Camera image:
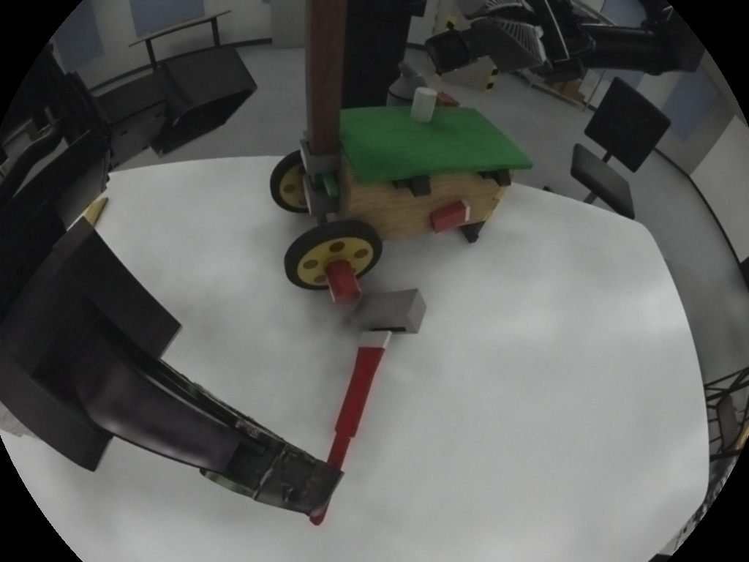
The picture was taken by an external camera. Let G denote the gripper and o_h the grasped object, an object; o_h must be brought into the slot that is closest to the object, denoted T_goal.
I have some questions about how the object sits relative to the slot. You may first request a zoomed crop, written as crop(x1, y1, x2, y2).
crop(290, 280, 490, 480)
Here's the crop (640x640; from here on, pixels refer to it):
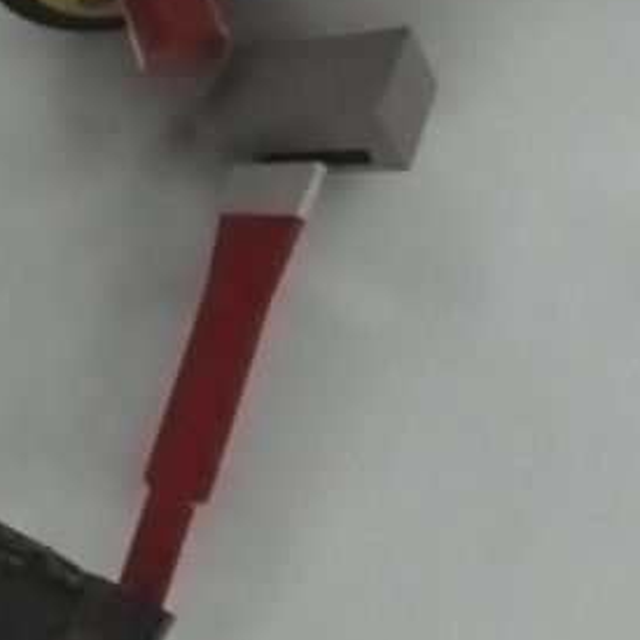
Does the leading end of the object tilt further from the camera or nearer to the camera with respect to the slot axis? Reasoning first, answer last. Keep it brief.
If it were straight, the object would be seen about 56° from end-on
It's seen about 72° from end-on
Its back end leans 72 - 56 = 16° further from the camera, so its leading end points nearer to the camera
=> Nearer
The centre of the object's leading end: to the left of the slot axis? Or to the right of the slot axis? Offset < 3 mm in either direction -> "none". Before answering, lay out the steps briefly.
Leading end at x=277, y=166, slot at x=312, y=158
Gap along the axis ≈ 7.4 mm
Pushed straight in, it lands at x=288, y=140
Its miss has a component of 28.9 px to the left
Scale that way ≈ 4.47 px/mm
Offset = 28.9 / 4.47 = 6.5 mm
=> Left
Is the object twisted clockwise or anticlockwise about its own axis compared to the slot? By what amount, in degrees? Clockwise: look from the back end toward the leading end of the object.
Anticlockwise, 10°
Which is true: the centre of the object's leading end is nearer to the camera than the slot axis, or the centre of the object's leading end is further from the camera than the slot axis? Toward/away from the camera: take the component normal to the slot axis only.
Nearer
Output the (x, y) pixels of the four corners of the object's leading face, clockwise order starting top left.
x=230, y=164, x=319, y=161, x=328, y=167, x=239, y=170
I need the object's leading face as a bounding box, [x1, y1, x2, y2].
[230, 161, 328, 170]
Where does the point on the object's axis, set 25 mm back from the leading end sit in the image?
x=243, y=274
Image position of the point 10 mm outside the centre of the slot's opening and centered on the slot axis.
x=297, y=193
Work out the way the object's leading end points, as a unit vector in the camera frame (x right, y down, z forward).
[0.28, -0.84, 0.46]
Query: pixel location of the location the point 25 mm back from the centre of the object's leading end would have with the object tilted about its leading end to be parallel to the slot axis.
x=234, y=259
